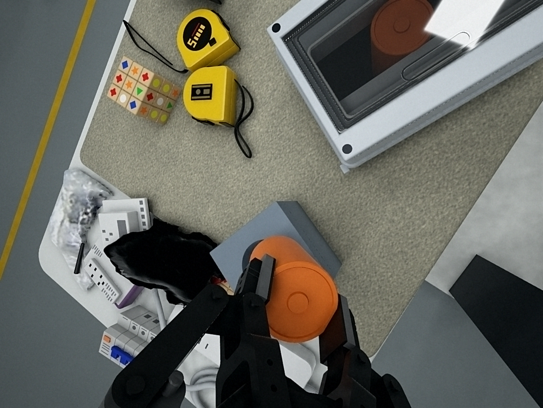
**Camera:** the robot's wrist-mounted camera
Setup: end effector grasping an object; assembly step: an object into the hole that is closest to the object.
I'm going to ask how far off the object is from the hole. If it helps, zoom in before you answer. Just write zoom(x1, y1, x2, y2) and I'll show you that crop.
zoom(120, 130, 380, 390)
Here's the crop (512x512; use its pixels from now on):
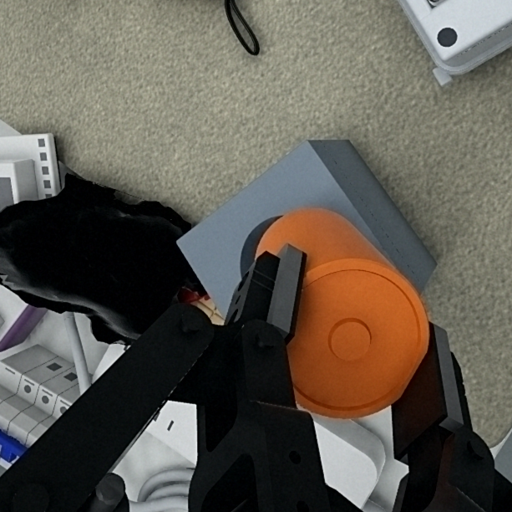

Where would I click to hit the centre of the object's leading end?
(311, 263)

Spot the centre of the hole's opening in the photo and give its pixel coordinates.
(288, 268)

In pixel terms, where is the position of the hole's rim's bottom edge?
(288, 322)

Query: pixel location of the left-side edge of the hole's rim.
(239, 264)

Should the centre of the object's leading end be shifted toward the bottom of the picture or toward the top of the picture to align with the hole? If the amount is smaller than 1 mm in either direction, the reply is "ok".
down

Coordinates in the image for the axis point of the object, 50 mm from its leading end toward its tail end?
(331, 304)

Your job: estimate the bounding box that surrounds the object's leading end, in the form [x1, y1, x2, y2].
[254, 207, 366, 318]

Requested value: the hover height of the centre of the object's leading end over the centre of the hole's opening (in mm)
32.6 mm

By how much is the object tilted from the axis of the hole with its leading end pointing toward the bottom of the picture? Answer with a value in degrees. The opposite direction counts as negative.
-4

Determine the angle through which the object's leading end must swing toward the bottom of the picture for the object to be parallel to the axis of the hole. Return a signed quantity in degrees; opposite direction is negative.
4

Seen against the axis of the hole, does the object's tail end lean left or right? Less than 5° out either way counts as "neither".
right

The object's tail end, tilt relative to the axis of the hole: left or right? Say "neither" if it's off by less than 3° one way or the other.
right

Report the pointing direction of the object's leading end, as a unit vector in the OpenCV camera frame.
[-0.12, -0.08, 0.99]

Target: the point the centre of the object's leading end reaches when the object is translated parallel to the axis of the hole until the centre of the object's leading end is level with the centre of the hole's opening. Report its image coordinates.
(332, 249)

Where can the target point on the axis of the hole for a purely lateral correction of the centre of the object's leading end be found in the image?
(262, 284)
